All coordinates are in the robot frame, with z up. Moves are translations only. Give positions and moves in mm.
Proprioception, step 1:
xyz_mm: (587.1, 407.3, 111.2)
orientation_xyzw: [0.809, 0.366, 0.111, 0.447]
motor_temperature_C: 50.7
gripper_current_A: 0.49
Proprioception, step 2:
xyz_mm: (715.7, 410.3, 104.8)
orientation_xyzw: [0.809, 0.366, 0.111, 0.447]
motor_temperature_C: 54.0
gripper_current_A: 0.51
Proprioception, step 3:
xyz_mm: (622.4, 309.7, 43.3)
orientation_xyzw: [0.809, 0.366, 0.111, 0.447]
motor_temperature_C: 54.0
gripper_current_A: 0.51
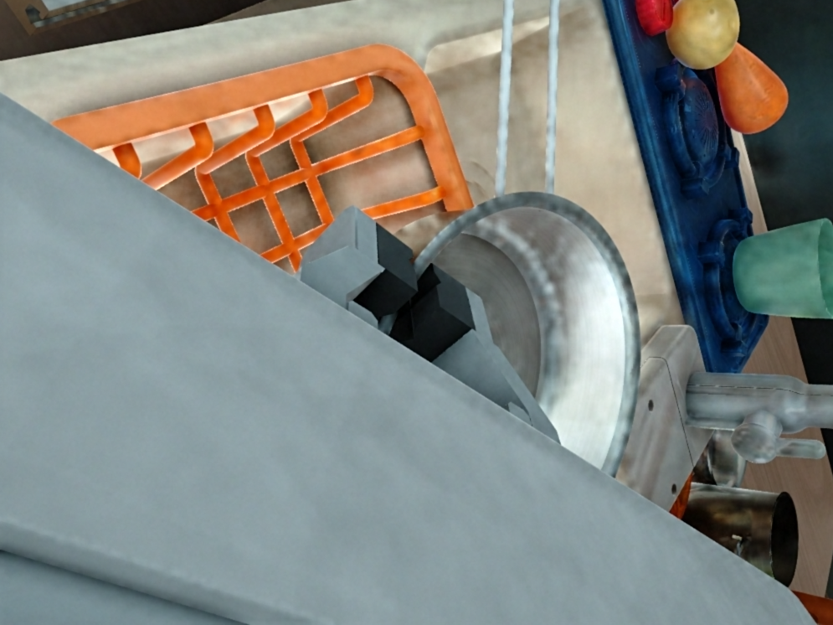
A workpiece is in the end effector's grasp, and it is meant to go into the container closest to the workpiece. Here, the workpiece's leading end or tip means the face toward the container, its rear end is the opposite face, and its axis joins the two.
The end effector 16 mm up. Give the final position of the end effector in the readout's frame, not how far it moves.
(622.4, 309.7, 59.3)
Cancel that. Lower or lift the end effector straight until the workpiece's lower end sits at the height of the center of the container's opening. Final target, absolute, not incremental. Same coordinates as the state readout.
(622.4, 309.7, 29.3)
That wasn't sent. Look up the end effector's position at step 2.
(715.7, 410.3, 104.8)
